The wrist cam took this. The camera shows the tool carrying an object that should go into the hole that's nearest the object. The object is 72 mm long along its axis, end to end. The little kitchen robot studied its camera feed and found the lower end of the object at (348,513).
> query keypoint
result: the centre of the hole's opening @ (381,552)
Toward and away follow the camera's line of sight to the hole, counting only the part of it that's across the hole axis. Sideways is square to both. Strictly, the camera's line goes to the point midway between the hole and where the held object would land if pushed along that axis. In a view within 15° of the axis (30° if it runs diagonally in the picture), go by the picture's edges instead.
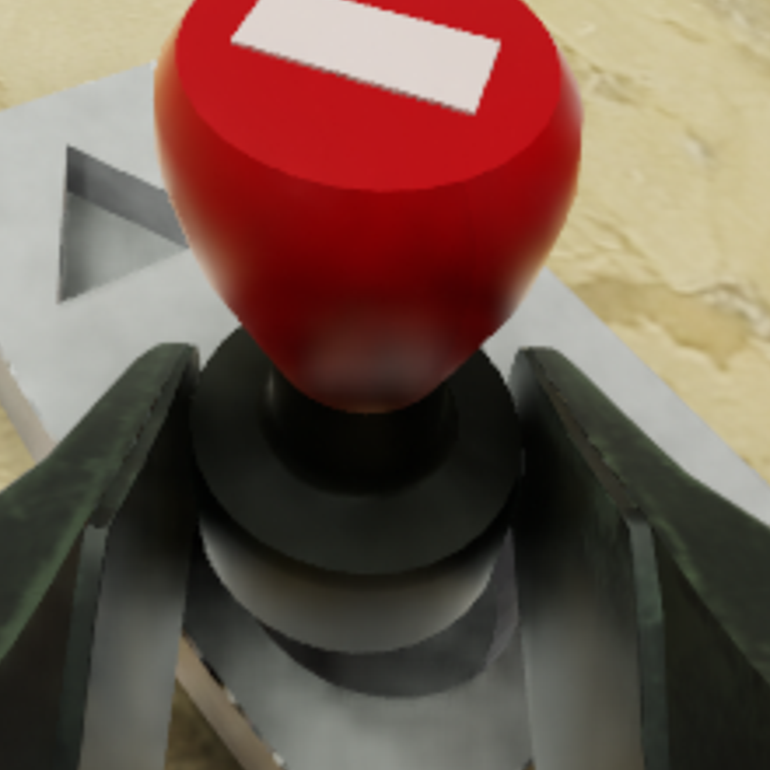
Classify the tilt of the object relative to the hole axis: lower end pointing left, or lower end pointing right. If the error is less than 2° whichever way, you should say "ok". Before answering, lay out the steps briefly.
Lower end at (348,513)
50 mm back along its center line: (346,251)
If it were straight, that would be at (465,268)
The difference has a component of 112.6 px left
At about 11.46 px/mm, that's 112.6 / 11.46 = 9.8 mm
Its back end leans asin(9.8 / 50) = 11° that way, so its lower end points right
Answer: right

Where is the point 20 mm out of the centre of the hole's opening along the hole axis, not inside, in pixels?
(422,484)

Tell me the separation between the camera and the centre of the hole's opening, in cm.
13.4 cm

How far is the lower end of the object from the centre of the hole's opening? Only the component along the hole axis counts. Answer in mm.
4.9 mm

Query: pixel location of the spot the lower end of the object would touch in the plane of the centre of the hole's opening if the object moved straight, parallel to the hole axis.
(340,529)

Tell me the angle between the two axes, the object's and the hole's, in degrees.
12
